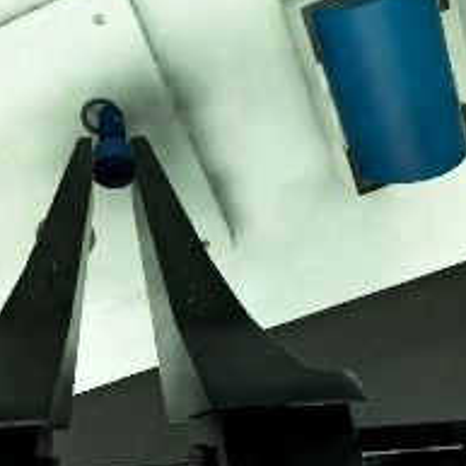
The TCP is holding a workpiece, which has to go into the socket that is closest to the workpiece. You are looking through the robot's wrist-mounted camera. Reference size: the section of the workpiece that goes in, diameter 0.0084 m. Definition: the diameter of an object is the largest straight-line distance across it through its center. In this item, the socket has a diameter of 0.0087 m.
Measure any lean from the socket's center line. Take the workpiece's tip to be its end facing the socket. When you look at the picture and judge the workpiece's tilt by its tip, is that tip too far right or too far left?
The tip is too far left.

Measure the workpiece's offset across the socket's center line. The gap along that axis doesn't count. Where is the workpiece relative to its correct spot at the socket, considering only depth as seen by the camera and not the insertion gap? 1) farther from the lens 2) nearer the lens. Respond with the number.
2

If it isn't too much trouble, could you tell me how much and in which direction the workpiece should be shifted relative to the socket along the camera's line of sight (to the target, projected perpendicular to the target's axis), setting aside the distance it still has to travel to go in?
1.7 mm away from the camera

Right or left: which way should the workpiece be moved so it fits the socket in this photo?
left

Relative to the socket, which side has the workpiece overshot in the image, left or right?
Right

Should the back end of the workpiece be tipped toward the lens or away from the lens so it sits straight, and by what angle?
Toward the lens, 13°

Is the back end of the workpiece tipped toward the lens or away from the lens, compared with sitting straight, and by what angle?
Away from the lens, 13°

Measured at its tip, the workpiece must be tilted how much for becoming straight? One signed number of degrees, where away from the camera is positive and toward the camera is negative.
+13°
